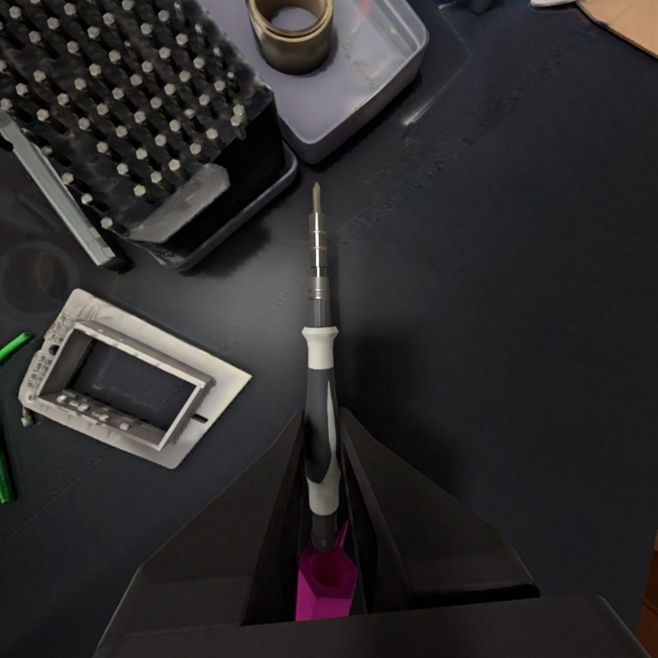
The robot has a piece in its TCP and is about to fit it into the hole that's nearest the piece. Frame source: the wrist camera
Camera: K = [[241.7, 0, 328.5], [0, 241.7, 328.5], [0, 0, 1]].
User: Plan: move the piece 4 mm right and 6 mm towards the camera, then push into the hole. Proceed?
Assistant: No. Tilt the piece's tail end 13.0° right and 8.7° away from the camera, pivoting on its leading end. Then make that move, and push it straight in.
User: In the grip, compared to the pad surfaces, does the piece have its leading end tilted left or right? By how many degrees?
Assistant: 0.7° left
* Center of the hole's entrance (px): (328, 567)
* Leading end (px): (325, 539)
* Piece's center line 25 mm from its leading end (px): (323, 490)
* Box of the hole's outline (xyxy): [309, 549, 346, 587]
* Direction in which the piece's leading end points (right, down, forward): [0.02, 1.00, 0.08]
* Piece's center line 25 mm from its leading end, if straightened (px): (337, 487)
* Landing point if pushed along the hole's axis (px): (322, 551)
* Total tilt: 15.5°
